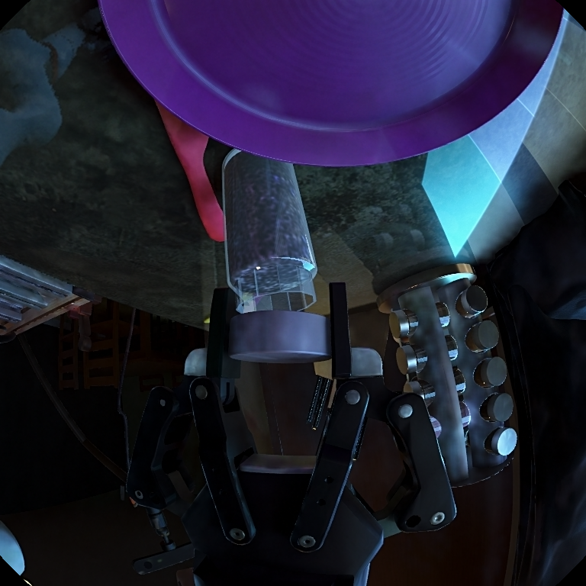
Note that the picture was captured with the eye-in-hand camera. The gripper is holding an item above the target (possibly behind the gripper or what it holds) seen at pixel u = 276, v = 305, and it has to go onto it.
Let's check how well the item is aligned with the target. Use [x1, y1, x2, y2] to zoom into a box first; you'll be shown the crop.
[210, 210, 380, 380]
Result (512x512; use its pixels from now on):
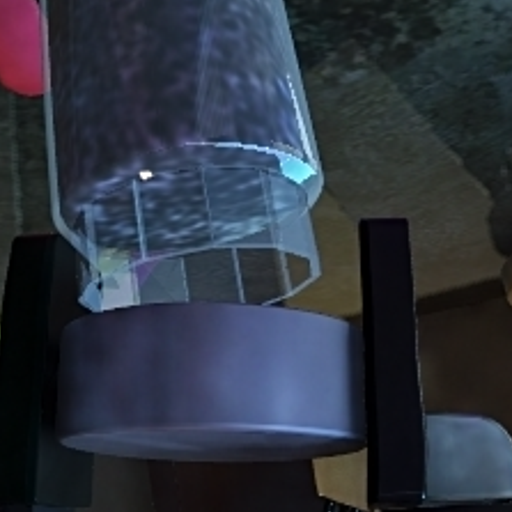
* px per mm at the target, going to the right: 6.7
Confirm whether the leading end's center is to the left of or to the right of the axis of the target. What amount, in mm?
0.7 mm right
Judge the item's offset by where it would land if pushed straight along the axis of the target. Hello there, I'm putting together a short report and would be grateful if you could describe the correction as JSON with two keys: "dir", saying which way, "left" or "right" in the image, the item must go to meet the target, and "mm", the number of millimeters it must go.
{"dir": "left", "mm": 0.7}
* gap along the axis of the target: 9.6 mm
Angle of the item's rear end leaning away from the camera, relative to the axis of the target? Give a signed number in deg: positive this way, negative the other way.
0
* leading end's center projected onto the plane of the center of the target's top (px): [204, 278]
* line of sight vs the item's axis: 77°
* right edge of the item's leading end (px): [366, 343]
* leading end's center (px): [214, 342]
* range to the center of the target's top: 12.2 cm
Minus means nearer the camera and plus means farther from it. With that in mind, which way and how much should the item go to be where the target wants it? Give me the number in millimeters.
+4.9 mm
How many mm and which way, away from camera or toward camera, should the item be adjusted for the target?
4.9 mm away from the camera.
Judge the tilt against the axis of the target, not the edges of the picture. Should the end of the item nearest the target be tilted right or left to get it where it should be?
left
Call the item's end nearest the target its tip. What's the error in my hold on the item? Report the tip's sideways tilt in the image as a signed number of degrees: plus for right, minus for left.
10°
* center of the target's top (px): [201, 289]
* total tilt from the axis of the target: 10°
